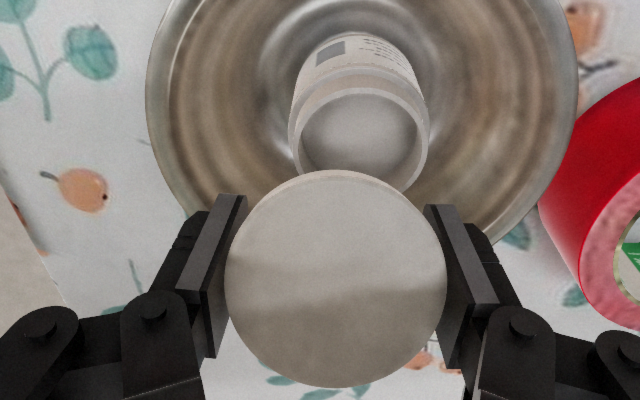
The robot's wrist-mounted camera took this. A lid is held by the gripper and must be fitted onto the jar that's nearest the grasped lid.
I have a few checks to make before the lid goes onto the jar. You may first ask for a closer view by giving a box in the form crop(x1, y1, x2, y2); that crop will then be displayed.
crop(190, 10, 580, 400)
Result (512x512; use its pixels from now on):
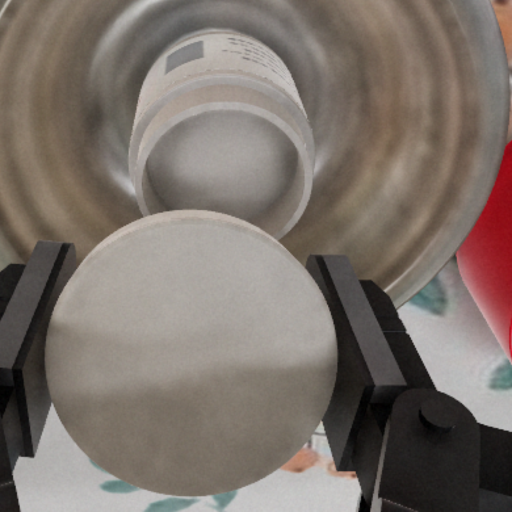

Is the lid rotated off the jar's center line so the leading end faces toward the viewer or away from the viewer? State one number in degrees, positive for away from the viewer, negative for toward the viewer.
24

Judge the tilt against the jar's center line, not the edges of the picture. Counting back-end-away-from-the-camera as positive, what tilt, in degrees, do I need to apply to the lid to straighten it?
24 degrees

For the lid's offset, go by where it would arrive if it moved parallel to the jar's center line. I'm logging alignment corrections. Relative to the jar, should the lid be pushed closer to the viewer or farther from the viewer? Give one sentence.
It should be pushed closer to the viewer.

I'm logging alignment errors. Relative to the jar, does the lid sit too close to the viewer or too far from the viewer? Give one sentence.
It sits too far from the viewer.

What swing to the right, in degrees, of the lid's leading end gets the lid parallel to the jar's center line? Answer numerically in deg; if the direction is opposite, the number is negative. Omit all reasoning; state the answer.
3

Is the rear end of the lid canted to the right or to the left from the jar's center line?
Right

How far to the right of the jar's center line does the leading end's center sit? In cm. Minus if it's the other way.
-0.81

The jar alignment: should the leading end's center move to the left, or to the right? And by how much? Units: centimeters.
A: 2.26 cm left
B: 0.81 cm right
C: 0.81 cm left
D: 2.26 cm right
B

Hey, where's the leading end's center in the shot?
(189, 341)

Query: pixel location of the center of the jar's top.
(222, 186)

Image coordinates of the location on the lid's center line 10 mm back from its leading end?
(190, 359)

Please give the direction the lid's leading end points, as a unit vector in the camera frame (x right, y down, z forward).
[0.00, -0.18, 0.98]

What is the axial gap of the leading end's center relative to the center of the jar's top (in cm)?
4.44

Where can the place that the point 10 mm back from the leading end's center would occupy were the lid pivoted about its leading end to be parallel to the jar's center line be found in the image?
(188, 380)

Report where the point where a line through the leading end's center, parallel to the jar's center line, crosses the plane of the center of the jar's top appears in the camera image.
(190, 219)
